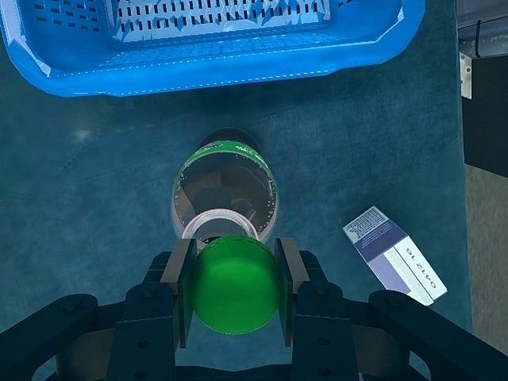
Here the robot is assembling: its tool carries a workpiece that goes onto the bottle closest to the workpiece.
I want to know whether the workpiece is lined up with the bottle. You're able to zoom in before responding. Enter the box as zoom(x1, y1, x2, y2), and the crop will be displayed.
zoom(150, 220, 300, 370)
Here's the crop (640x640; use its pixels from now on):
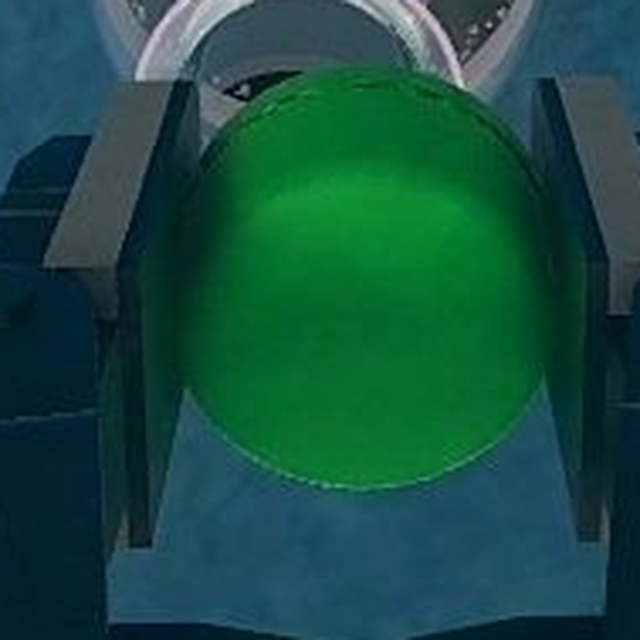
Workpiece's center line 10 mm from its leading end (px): (365, 290)
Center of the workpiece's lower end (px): (365, 224)

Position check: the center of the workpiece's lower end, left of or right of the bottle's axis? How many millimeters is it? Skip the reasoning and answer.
6.6 mm right

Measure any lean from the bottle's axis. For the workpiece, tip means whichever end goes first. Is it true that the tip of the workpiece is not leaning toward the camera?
No

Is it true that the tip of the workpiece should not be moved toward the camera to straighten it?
Yes

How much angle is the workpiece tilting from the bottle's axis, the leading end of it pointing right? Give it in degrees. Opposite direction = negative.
-1
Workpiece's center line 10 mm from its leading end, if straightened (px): (364, 279)
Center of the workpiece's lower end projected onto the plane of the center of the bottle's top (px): (365, 183)
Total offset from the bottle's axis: 6.6 mm
